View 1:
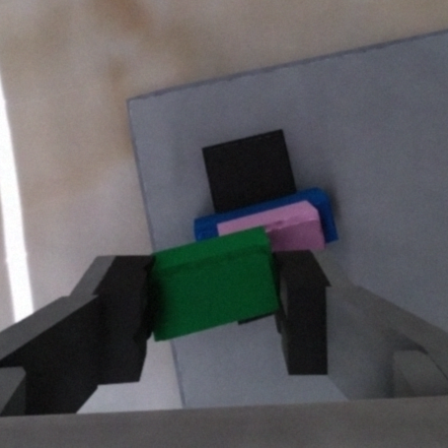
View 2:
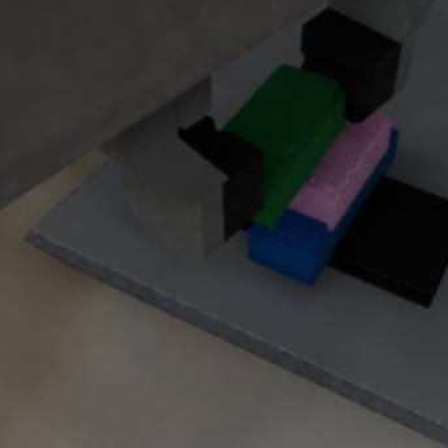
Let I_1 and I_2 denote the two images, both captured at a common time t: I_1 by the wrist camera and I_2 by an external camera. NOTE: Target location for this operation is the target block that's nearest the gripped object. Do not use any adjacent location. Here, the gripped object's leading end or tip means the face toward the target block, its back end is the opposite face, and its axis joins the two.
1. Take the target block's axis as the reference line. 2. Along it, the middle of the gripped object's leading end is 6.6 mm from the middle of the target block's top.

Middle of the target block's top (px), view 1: [277, 252]
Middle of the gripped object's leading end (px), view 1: [213, 268]
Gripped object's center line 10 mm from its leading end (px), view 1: [213, 292]
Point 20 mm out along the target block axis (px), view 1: [299, 295]
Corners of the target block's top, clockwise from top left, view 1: [223, 242], [317, 216], [328, 263], [233, 290]
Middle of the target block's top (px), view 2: [335, 137]
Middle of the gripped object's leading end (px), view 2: [276, 158]
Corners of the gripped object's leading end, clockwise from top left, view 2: [280, 100], [346, 123], [272, 228], [196, 197]
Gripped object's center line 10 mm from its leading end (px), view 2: [276, 120]
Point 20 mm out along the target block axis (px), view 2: [342, 62]
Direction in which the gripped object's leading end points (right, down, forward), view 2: [-0.07, 0.74, 0.67]
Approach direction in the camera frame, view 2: [-0.10, 0.77, 0.63]
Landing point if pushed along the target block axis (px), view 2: [276, 182]
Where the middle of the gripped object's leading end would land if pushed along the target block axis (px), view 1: [212, 255]
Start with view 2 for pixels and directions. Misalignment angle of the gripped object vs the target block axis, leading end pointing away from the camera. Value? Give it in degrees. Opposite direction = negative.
3
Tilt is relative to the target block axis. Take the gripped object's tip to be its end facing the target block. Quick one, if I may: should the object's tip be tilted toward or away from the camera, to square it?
Toward
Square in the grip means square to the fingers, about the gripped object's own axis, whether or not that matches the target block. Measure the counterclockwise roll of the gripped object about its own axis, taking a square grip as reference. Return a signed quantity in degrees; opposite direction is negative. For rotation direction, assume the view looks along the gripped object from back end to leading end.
12
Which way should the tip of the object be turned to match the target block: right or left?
Left
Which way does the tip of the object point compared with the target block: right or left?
Right
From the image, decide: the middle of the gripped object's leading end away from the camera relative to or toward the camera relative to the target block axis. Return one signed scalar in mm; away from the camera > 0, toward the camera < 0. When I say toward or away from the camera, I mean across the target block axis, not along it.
-16
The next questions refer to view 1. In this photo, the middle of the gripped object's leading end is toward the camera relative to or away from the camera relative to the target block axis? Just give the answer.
Toward
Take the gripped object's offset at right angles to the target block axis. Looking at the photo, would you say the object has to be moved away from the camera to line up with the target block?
Yes
